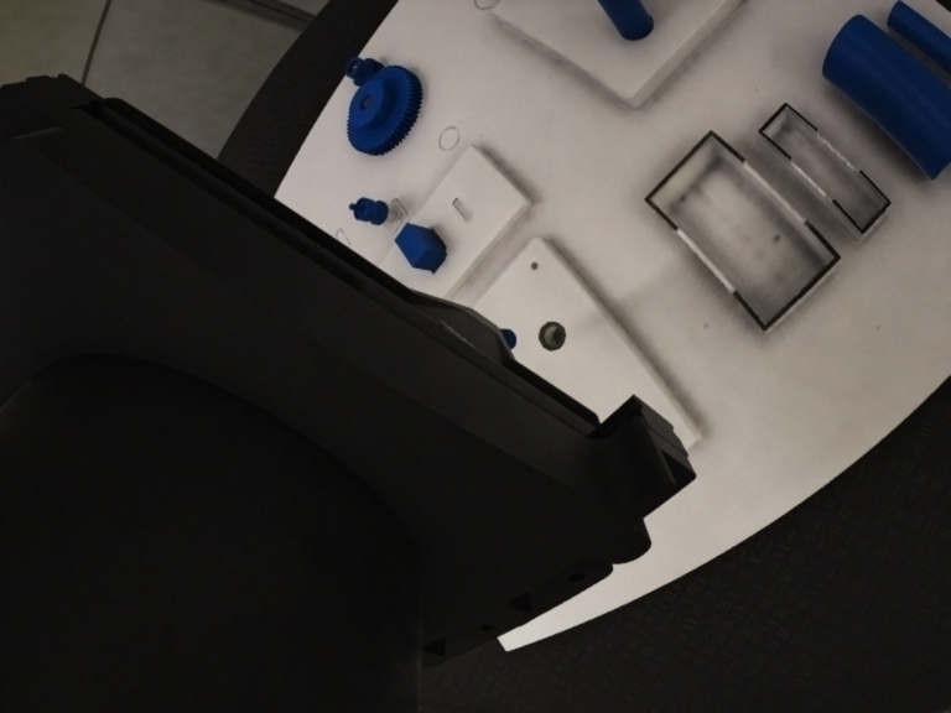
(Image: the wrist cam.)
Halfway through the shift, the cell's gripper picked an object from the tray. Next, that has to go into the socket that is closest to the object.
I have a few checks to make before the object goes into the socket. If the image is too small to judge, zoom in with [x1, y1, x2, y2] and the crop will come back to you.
[460, 290, 590, 420]
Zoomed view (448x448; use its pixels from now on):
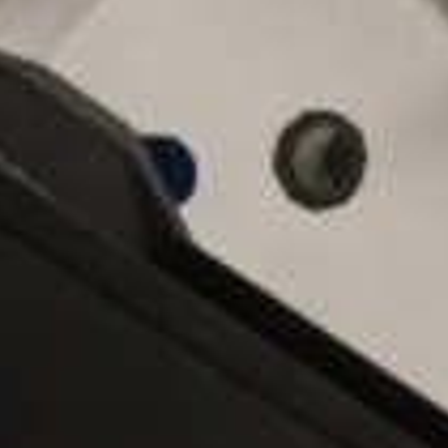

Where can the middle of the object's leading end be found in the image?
(162,173)

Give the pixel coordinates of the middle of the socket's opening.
(319,160)

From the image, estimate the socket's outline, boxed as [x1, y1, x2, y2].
[288, 124, 351, 195]

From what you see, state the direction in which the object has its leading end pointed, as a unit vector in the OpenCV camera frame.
[0.51, -0.05, 0.86]

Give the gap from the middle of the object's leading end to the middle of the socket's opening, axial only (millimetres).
34

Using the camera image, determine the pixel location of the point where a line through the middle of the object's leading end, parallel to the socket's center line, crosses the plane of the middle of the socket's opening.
(308,173)

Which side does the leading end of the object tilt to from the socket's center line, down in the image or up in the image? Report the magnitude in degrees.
Hard to tell from this view: somewhere between 22° up and 11° down. I'd look again from closer, or from another side.

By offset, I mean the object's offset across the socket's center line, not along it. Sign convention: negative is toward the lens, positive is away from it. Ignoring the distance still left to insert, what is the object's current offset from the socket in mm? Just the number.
1

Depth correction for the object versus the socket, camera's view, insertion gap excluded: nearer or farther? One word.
nearer

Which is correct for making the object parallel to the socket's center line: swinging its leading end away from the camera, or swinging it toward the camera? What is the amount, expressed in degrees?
Can't tell exactly from this view: probably between 15° toward and 19° away. A closer look or another angle would help.
